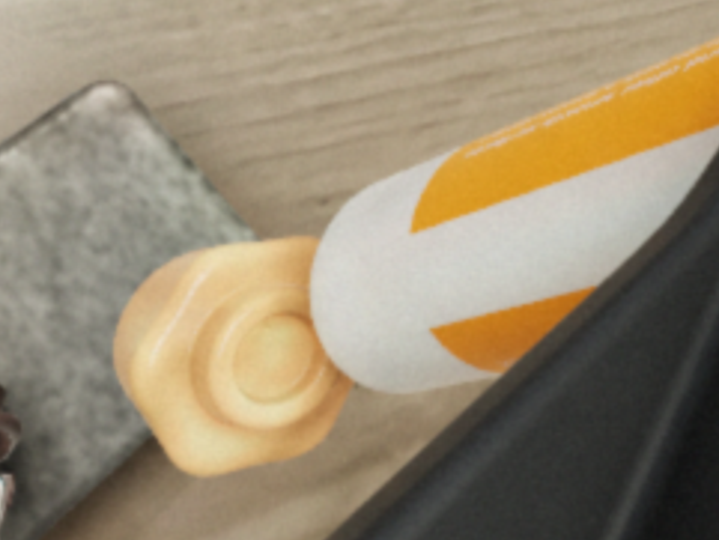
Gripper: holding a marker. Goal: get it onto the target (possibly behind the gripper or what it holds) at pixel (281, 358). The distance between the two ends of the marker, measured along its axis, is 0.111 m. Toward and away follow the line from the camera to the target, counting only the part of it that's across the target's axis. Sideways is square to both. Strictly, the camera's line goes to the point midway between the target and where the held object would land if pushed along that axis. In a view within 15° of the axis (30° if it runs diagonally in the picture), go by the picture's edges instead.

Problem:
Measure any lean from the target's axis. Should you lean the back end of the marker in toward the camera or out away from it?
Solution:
toward
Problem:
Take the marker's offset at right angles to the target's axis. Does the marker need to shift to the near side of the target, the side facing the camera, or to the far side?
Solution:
near
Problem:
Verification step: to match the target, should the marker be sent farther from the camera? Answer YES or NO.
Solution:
NO
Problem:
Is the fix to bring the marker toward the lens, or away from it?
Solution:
Toward the lens, 7.0 mm.
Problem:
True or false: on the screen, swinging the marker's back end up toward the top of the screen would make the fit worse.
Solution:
True
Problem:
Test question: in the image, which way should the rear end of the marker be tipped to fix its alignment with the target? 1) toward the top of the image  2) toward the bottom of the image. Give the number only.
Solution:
2
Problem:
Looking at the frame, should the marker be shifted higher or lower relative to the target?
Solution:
Lower
